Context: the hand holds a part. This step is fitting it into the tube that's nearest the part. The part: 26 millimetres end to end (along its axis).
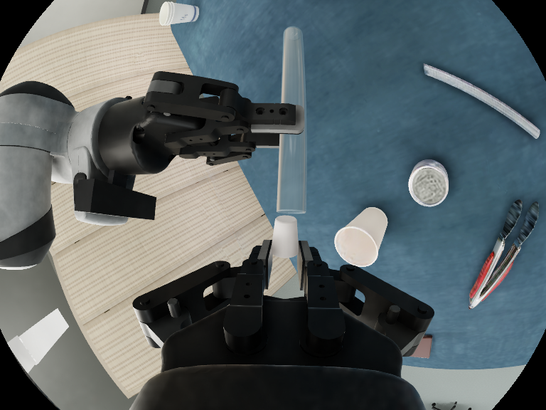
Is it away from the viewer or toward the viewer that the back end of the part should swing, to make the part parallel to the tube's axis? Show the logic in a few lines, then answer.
If it were straight, the part would be seen about 87° from end-on
It's seen about 110° from end-on
Its back end leans 110 - 87 = 23° away from the viewer, so its leading end points toward the viewer
Answer: Toward
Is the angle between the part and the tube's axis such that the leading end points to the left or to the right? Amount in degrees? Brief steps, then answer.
Leading end at (286, 218)
20 mm back along its center line: (285, 244)
If it were straight, that would be at (284, 247)
The difference has a component of 0.0 px to the right
At about 1.39 px/mm, that's 0.0 / 1.39 = 0.0 mm
Its back end leans asin(0.0 / 20) = 0° that way
Answer: 0°
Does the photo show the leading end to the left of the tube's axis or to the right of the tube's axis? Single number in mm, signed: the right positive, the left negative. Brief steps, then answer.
Leading end at (286, 218), tube at (291, 212)
Gap along the axis ≈ 4.6 mm
Pushed straight in, it lands at (286, 212)
Its miss has a component of 4.9 px to the left
Scale that way ≈ 1.41 px/mm
Offset = 4.9 / 1.41 = 3.5 mm
Answer: -3.5
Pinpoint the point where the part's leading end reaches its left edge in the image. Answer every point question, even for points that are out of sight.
(275, 218)
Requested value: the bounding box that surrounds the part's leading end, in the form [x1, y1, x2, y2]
[275, 215, 296, 222]
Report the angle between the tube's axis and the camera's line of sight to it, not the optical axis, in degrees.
85°
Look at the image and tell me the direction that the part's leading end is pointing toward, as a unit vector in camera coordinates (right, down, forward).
[0.01, -0.96, -0.28]
